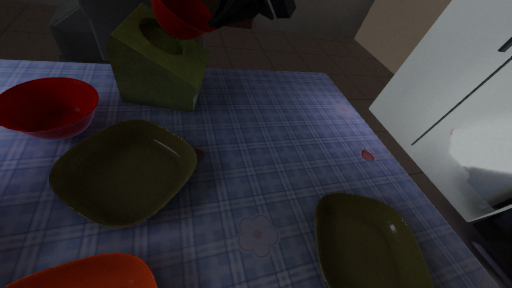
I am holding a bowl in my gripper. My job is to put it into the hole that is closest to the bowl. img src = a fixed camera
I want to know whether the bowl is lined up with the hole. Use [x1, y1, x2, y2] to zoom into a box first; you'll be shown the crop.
[120, 0, 220, 100]
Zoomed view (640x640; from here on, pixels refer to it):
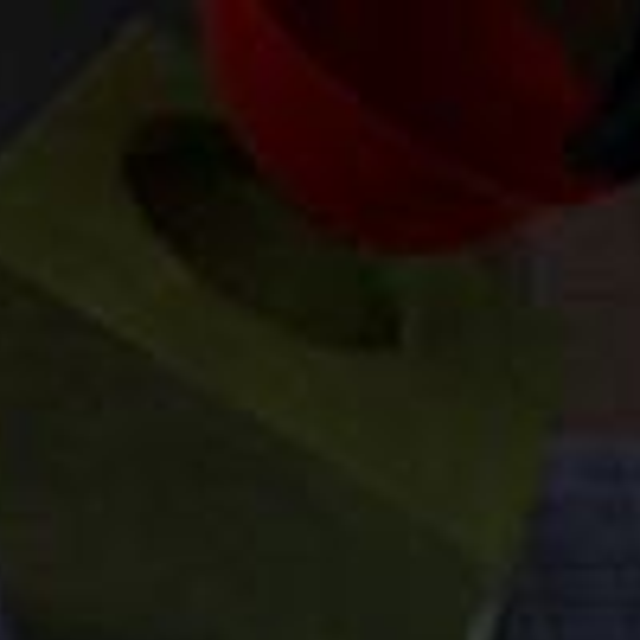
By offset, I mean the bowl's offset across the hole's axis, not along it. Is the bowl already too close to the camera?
No
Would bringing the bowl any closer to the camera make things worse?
No
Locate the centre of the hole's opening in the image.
(280, 233)
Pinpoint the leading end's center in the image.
(339, 178)
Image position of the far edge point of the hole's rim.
(315, 168)
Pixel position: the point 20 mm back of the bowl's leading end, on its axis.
(372, 117)
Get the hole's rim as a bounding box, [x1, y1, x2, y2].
[120, 113, 421, 350]
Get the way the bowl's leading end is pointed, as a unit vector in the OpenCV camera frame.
[-0.66, 0.49, 0.58]
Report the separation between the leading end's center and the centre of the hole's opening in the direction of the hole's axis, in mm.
14.5
